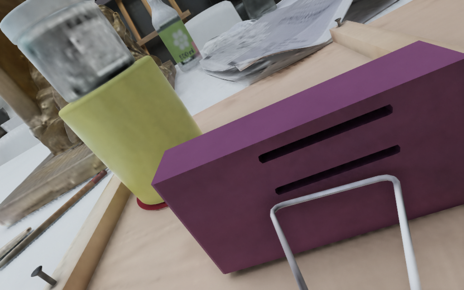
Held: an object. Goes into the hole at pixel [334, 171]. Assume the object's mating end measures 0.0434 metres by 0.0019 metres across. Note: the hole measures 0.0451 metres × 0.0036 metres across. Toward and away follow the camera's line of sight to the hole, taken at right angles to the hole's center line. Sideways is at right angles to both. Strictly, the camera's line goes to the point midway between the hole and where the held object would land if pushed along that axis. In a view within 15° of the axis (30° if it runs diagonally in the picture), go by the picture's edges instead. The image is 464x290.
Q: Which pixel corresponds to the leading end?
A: (327, 190)
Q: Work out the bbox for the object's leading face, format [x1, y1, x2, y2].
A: [273, 174, 387, 205]
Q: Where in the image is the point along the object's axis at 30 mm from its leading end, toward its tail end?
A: (353, 250)
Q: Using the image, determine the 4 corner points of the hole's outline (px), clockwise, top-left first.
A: (273, 188), (399, 143), (401, 152), (277, 195)
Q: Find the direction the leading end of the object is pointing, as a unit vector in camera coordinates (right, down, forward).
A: [0.12, -0.34, 0.93]
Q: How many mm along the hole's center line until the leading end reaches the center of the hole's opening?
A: 3 mm
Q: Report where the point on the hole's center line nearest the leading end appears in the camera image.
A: (337, 177)
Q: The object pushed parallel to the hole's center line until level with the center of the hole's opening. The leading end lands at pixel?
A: (324, 184)
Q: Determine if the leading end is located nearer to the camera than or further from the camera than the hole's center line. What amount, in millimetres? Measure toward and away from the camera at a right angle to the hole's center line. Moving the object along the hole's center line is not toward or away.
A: Further, 4 mm
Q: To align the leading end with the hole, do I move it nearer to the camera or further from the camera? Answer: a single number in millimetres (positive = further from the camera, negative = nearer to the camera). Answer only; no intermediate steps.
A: -4
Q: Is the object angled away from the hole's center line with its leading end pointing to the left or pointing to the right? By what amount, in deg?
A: Right, 0.6 deg
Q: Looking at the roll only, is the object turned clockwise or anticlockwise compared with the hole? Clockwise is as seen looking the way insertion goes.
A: Clockwise
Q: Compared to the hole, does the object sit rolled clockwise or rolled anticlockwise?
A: Clockwise
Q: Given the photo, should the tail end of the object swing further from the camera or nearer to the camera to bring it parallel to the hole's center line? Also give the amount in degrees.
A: Further, 12.4 deg
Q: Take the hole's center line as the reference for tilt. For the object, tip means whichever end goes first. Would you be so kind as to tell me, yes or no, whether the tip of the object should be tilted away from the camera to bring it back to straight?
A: No
